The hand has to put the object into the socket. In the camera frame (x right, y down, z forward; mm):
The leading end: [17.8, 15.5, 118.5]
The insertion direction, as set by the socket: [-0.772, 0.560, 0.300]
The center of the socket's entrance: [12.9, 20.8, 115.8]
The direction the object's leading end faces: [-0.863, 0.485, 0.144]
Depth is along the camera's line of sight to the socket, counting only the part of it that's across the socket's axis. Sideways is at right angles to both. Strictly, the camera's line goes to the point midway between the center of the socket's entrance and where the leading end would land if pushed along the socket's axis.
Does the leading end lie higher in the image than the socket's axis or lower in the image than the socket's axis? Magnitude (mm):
Higher, 2 mm
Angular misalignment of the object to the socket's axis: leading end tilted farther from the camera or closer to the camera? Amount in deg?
Closer, 10 degrees
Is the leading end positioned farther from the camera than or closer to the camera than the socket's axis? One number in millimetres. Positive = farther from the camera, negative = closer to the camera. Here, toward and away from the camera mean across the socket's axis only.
4
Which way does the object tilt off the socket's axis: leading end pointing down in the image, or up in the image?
Up
